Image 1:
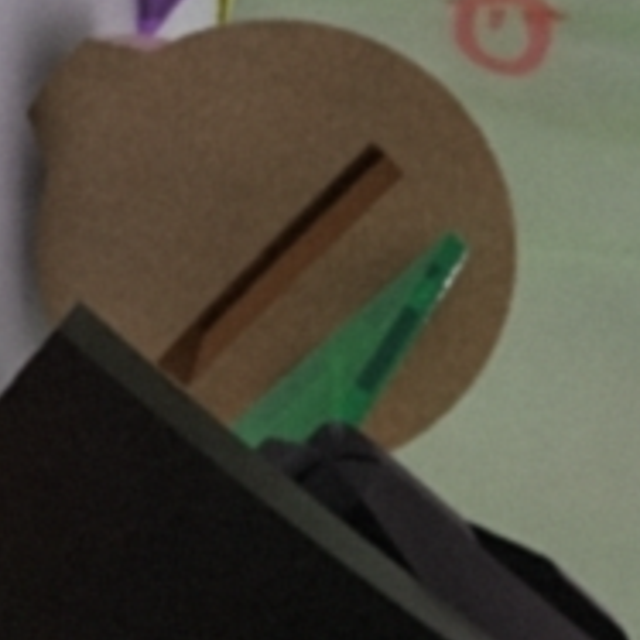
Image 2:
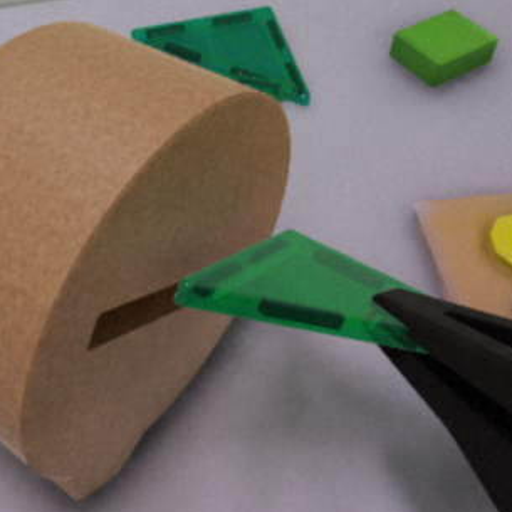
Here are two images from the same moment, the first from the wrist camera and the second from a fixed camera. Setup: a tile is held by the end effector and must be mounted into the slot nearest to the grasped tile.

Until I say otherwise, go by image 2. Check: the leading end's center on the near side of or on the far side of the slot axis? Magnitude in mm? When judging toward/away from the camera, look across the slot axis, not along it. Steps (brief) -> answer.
Image 2: leading end at [238, 258], slot at [174, 298]
Image 1: leading end at [342, 341], slot at [273, 271]
Let g be the gap along the axis, d the offset away from image 2's camera, and s the offset downward in image 2
s ≈ -17.3 mm
In image 2 it looks 8.4 mm out along the axis: 0.94 g + 0.35 d + 0.02 s = 8.4
In image 1 it looks 17.9 mm across the axis (right is positive): -0.85 d - 0.53 s = 17.9
Solving: g = 13.1 mm, d = -10.3 mm
Final answer: 10.3 mm to the near side
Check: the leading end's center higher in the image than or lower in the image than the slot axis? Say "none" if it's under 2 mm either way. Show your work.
Leading end at [238, 258], slot at [174, 298]
Gap along the axis ≈ 13.1 mm
Pushed straight in, it lands at [195, 235]
Its miss has a component of 64.9 px toward the top of the picture
Scale that way ≈ 3.74 px/mm
Offset = 64.9 / 3.74 = 17.4 mm
Final answer: Higher
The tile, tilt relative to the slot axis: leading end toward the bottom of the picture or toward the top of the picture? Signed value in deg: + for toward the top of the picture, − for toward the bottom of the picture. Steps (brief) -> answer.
Leading end at [238, 258]
50 mm back along its center line: [437, 362]
If it were straight, that would be at [435, 366]
The difference has a component of 5.2 px toward the top of the picture
At about 4.58 px/mm, that's 5.2 / 4.58 = 1.1 mm
Its tail end leans asin(1.1 / 50) = 1° that way, so its leading end points toward the bottom of the picture
Final answer: -1
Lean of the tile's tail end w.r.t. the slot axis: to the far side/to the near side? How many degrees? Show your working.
If it were straight, the tile would be seen about 72° from end-on
It's seen about 75° from end-on
Its tail end leans 75 - 72 = 3° to the far side, so its leading end points to the near side
Final answer: 3° to the far side
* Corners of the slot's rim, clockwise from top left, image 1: [372, 141], [405, 174], [186, 389], [154, 362]
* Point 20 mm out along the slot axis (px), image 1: [268, 301]
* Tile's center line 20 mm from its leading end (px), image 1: [341, 383]
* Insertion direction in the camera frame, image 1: [-0.03, -0.40, 0.92]
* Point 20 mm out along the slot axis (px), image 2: [237, 336]
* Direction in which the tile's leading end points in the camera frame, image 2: [-0.77, -0.45, 0.46]
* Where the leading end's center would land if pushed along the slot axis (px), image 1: [340, 319]
